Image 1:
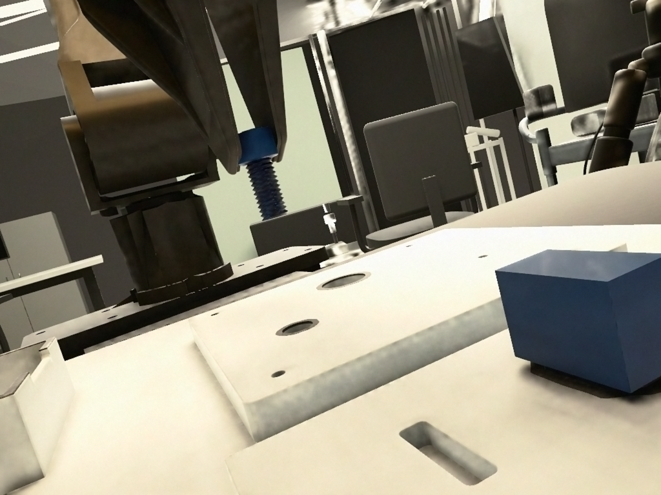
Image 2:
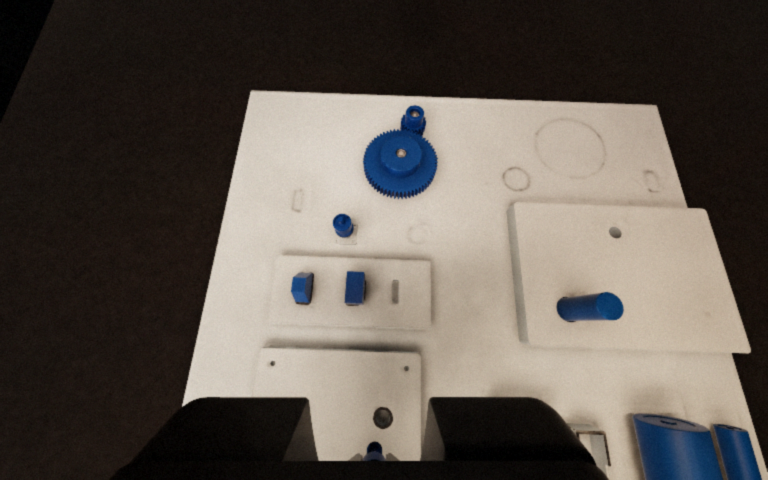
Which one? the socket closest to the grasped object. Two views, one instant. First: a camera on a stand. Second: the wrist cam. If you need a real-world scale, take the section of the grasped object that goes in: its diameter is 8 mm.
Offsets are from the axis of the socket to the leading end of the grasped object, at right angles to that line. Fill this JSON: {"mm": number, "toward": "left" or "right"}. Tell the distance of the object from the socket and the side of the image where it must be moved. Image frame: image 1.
{"mm": 2.8, "toward": "left"}

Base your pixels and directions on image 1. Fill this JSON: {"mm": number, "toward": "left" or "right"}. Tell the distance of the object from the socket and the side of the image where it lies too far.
{"mm": 2.8, "toward": "right"}

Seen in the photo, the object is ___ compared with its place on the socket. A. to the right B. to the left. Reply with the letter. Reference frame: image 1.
A

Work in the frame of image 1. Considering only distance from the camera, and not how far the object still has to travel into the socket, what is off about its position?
It is too far from the camera

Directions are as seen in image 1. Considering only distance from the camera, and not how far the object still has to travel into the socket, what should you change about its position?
Move it closer to the camera
